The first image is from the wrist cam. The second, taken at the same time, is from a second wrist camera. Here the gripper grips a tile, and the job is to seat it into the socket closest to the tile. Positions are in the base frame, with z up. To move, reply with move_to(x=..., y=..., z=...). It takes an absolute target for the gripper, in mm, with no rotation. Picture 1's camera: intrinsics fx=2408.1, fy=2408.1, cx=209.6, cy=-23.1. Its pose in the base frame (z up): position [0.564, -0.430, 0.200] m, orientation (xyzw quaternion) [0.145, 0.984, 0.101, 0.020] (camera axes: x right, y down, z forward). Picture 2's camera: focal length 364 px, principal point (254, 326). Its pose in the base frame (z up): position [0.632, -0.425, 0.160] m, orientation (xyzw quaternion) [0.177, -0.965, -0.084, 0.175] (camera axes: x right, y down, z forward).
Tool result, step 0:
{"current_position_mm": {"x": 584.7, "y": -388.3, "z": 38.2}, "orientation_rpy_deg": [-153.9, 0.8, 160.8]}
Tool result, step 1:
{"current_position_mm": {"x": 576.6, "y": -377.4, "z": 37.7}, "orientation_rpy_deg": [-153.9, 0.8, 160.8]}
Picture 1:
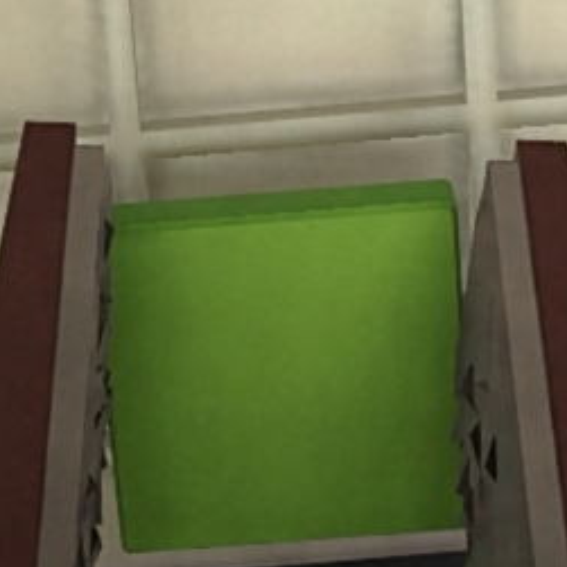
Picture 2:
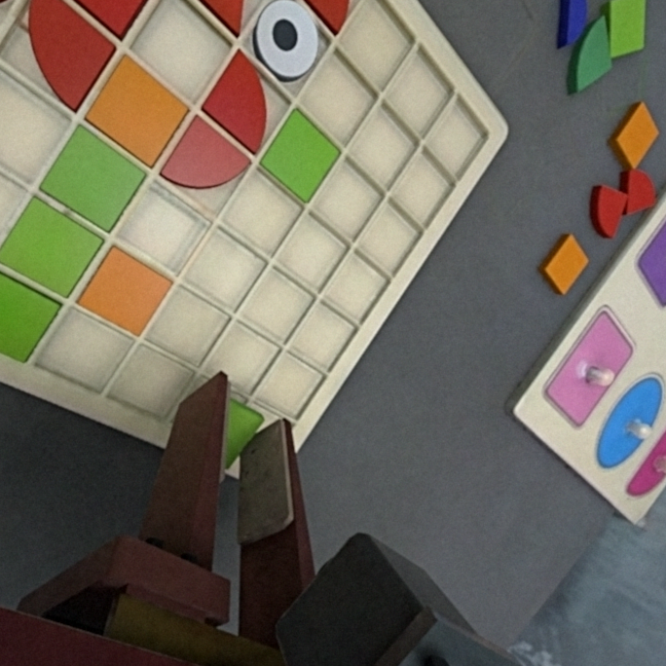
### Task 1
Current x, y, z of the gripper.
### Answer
{"x": 576.6, "y": -377.4, "z": 37.7}
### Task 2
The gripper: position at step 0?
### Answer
{"x": 584.7, "y": -388.3, "z": 38.2}
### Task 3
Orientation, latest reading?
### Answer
[-153.9, 0.8, 160.8]
